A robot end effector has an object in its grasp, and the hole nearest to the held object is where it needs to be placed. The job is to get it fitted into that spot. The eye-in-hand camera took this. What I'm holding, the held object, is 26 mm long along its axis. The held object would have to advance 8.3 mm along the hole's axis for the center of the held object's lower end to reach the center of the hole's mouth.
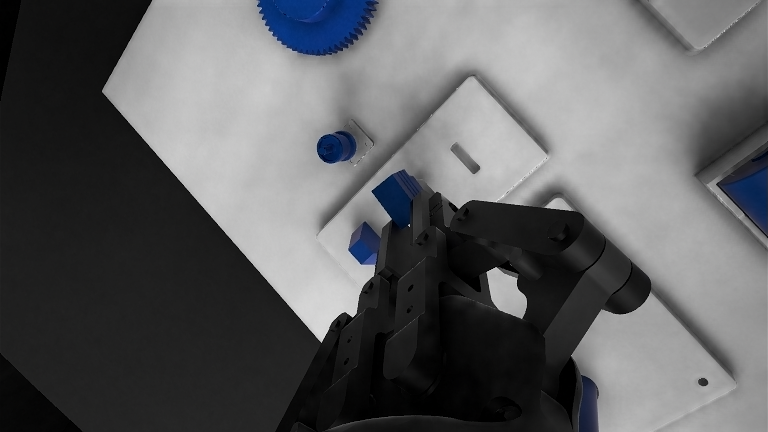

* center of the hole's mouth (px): (423, 195)
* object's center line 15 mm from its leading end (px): (404, 197)
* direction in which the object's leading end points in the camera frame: [0.36, -0.22, 0.91]
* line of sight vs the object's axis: 20.4°
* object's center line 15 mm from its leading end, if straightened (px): (404, 198)
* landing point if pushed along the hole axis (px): (419, 188)
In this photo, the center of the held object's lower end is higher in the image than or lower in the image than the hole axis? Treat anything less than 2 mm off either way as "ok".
higher
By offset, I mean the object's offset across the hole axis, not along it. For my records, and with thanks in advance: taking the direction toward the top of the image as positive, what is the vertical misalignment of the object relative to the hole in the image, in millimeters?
+3.2 mm
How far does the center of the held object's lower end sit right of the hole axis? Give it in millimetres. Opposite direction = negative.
-1.8
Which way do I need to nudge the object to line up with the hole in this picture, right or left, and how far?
Right, 1.8 mm
